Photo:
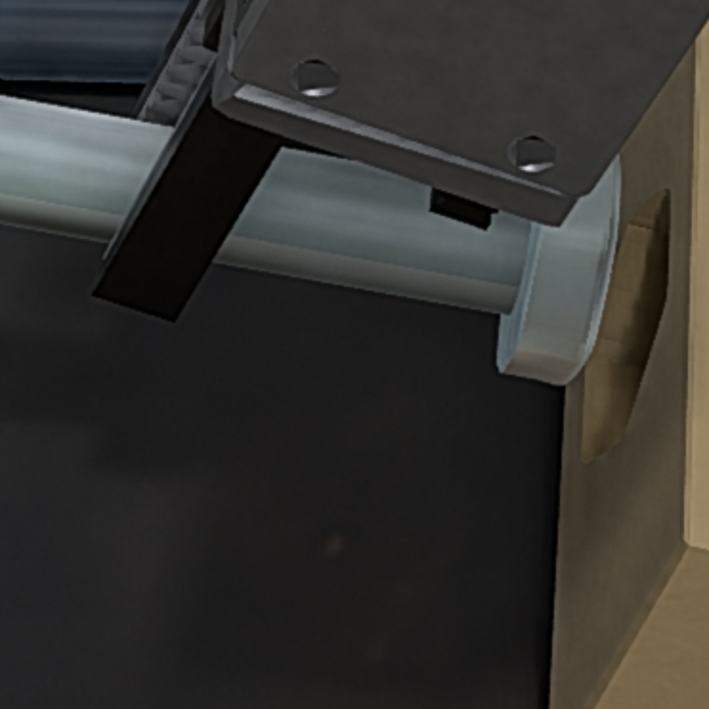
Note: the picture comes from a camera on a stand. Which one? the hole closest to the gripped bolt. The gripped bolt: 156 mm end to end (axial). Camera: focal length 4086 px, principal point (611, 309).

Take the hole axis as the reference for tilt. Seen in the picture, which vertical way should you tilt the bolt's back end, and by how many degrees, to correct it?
Up, 4°

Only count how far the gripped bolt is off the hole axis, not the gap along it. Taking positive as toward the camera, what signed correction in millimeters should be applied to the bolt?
+6 mm

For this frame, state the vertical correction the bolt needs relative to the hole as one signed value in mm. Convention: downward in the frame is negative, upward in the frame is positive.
-7 mm

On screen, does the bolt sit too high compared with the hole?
Yes

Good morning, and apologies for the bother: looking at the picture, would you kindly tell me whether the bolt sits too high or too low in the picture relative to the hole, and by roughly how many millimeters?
Too high, by 7 mm

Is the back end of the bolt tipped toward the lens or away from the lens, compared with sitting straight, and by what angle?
Away from the lens, 5°

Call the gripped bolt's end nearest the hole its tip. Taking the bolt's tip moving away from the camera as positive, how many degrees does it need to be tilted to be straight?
5°

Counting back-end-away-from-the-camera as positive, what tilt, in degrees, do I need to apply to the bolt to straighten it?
-5 degrees
